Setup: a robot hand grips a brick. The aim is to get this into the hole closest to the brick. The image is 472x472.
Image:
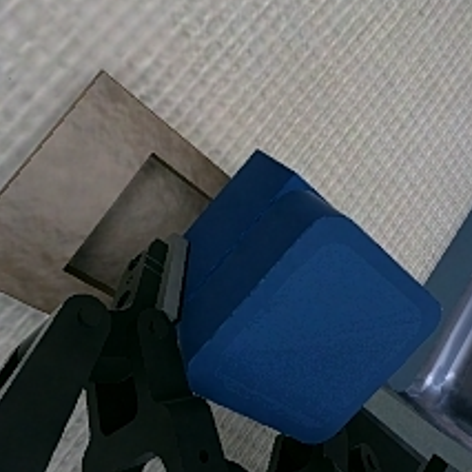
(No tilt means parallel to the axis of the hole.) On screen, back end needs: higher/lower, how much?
Higher, 12.1°
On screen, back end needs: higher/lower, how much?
Higher, 12.1°
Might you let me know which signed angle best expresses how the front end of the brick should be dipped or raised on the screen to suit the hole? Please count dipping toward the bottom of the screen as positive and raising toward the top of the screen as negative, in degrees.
+12.1°
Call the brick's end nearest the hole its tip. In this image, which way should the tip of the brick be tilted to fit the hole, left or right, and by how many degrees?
Left, 9.5 degrees
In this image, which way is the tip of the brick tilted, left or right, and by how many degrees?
Right, 9.5 degrees
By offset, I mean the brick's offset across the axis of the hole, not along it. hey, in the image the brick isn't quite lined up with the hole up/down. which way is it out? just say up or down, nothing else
up
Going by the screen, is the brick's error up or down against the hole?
The error is up on the screen.
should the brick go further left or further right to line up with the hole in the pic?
further left
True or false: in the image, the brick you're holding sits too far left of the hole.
False
